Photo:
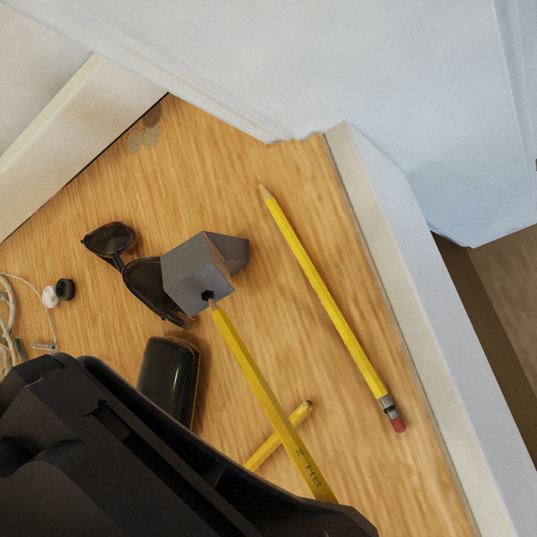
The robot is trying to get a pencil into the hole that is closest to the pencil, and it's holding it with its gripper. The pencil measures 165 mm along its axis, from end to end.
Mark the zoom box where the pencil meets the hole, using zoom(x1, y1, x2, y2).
zoom(160, 250, 260, 350)
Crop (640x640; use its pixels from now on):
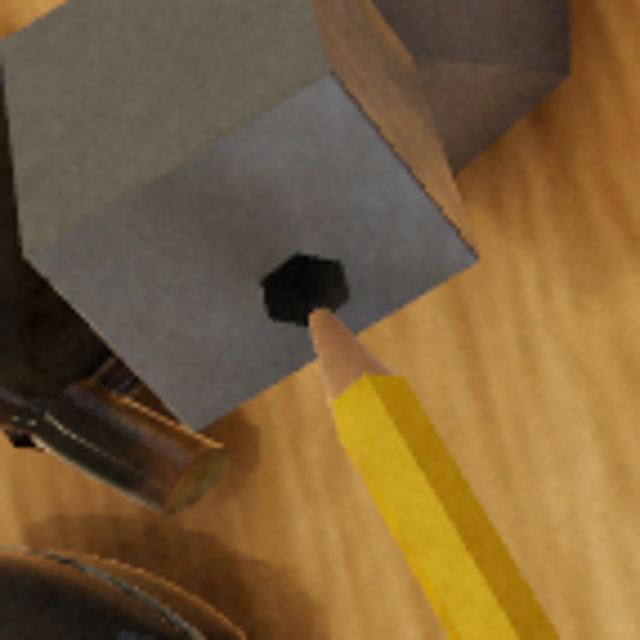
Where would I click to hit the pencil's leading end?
[312, 305]
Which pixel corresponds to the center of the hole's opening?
[305, 290]
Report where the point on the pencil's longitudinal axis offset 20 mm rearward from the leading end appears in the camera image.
[394, 447]
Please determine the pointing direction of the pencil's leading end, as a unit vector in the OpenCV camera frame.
[-0.44, -0.54, 0.71]
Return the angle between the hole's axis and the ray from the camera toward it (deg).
38 deg
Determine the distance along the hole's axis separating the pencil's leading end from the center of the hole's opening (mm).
2 mm
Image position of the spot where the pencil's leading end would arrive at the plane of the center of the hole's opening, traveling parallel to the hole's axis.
[309, 290]
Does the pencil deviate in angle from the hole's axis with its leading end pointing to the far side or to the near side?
Near side
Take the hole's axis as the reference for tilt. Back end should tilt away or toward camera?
toward
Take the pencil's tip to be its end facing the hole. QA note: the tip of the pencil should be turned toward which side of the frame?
Right
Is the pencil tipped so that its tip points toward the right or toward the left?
Its tip points toward the left.
